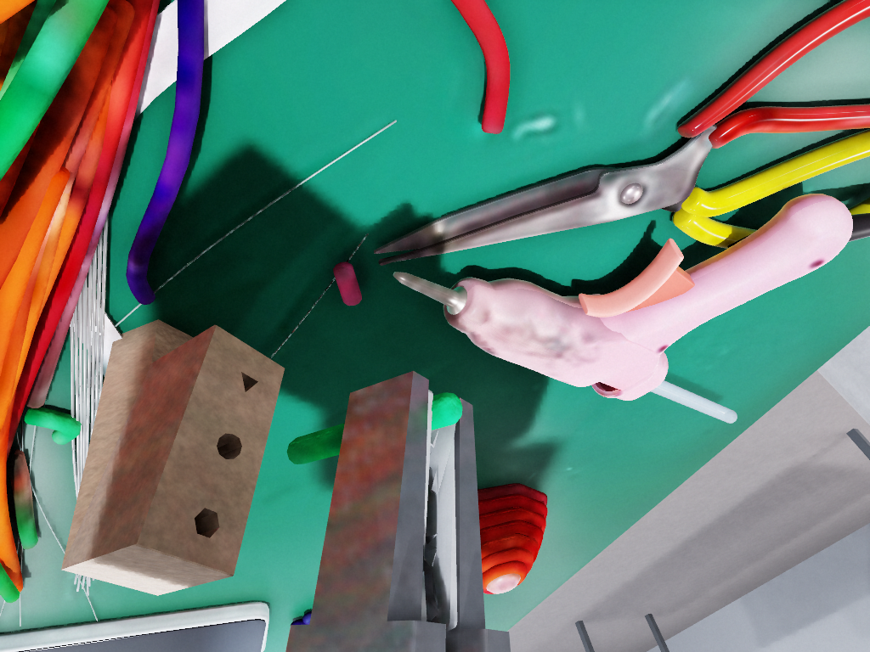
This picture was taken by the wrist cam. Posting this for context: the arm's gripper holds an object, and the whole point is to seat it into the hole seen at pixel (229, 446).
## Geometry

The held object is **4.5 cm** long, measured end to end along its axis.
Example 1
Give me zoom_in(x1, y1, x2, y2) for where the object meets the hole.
zoom_in(150, 380, 350, 580)
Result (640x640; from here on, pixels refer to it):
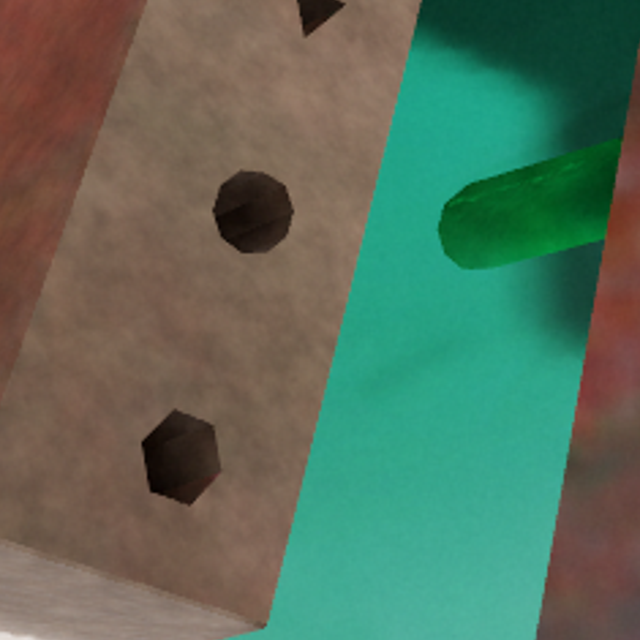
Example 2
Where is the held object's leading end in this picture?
(463, 230)
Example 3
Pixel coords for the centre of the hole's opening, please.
(254, 211)
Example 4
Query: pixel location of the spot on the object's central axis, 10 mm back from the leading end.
(561, 203)
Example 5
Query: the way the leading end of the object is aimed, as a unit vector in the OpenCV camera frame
[-0.79, 0.31, 0.54]
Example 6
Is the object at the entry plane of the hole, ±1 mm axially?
No
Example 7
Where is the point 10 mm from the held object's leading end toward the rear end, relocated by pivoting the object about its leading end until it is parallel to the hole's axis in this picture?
(564, 191)
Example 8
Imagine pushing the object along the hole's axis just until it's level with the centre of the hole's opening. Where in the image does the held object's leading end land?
(231, 321)
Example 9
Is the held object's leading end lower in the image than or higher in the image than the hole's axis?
Lower
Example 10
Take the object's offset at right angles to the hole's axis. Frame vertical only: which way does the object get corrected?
Toward the top
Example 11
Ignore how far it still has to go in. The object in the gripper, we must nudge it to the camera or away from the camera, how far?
Away from the camera, 5.5 mm.
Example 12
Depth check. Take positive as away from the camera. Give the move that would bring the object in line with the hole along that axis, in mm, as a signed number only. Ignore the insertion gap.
+5.5
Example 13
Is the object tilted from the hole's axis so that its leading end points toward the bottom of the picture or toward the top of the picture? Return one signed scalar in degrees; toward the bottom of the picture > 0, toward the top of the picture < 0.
-3.5
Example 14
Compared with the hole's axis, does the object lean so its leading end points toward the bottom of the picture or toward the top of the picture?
Up
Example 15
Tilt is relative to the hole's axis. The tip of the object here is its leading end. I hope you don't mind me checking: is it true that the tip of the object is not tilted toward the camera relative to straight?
Yes
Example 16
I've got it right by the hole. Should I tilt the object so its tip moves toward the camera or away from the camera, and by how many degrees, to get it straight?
Tip toward the camera, 3.8°
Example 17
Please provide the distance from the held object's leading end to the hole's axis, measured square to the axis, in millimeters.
9.2
